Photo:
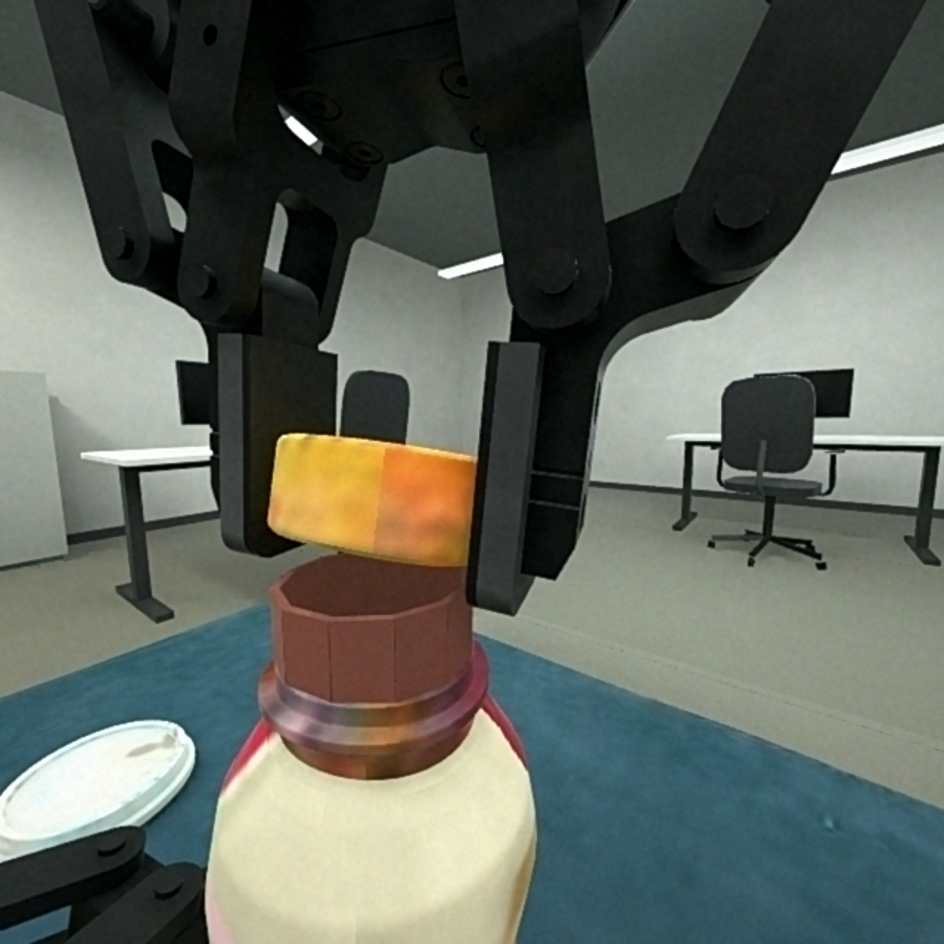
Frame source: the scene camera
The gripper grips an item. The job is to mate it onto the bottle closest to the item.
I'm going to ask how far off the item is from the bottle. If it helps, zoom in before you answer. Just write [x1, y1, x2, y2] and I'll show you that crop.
[150, 380, 500, 730]
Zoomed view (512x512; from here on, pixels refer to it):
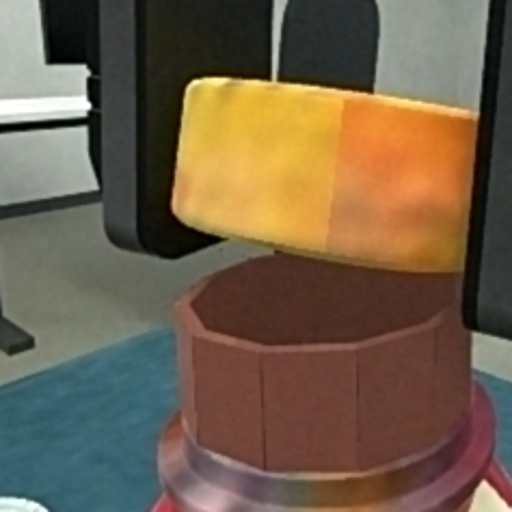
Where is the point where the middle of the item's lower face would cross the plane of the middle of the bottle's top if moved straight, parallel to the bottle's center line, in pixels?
(349, 278)
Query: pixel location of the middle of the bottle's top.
(330, 285)
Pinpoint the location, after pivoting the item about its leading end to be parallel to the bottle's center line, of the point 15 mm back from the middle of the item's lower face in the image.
(344, 112)
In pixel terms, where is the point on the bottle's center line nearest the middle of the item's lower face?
(329, 242)
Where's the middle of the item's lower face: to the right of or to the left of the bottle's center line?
Right
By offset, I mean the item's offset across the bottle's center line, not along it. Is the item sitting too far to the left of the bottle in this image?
No
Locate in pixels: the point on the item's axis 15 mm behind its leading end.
(364, 112)
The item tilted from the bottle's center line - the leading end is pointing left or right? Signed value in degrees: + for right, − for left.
-9
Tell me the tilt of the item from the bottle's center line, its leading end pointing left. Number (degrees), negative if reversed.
9
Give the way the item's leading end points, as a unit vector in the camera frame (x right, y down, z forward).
[-0.13, 0.99, 0.00]
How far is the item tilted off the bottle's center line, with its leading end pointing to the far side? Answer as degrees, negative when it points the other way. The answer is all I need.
-5
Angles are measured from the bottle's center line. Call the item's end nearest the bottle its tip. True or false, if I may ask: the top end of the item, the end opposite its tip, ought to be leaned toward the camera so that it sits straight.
True
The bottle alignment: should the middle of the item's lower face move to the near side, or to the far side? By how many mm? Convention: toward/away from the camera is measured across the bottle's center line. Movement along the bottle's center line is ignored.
Near side, 2.0 mm
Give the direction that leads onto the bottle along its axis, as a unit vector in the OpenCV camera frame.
[0.01, 0.99, 0.12]
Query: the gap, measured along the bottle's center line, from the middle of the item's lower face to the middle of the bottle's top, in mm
5.2 mm
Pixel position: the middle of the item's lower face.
(348, 236)
